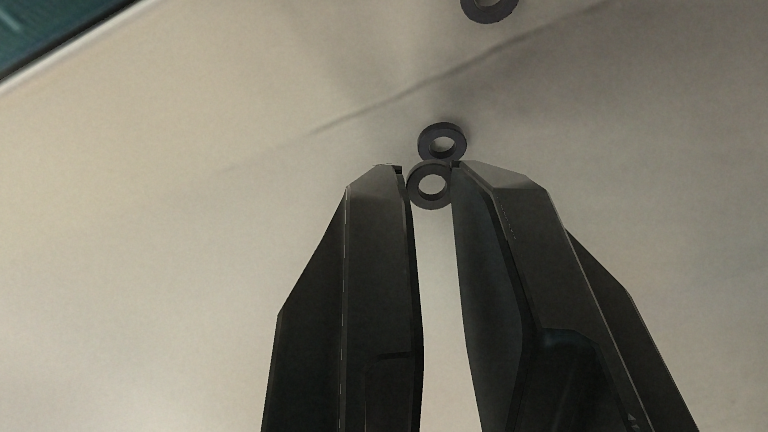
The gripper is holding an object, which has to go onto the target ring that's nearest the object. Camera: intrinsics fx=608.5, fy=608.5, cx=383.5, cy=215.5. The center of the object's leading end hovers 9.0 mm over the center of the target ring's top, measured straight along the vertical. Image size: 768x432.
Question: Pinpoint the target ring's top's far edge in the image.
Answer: (445, 166)
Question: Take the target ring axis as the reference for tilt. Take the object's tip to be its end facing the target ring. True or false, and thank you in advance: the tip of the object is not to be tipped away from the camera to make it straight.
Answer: True
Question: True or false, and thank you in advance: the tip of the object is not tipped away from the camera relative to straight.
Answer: False
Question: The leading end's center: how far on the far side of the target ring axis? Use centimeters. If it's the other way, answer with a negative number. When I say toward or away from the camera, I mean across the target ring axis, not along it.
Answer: 0.01
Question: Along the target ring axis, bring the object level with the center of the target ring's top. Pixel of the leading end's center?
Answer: (426, 150)
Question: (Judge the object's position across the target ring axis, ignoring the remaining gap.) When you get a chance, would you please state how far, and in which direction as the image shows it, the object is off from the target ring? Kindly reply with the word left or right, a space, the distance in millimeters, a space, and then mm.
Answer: left 3.0 mm
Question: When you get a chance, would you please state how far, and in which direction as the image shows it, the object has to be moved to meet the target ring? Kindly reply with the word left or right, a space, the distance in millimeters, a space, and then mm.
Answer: right 3.0 mm
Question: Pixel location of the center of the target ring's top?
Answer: (442, 148)
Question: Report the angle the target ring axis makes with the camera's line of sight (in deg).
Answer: 39.1
